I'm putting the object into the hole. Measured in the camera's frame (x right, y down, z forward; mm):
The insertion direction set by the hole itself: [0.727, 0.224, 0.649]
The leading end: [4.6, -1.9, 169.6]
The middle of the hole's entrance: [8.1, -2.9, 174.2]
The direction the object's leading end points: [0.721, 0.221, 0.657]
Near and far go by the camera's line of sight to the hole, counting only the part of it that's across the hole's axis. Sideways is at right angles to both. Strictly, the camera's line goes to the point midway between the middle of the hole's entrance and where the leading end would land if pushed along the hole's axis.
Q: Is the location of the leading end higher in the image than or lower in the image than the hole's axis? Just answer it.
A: lower
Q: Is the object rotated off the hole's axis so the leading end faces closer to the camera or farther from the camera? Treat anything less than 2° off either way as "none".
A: none
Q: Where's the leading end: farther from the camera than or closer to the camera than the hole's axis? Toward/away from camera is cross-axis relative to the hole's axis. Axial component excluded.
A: closer
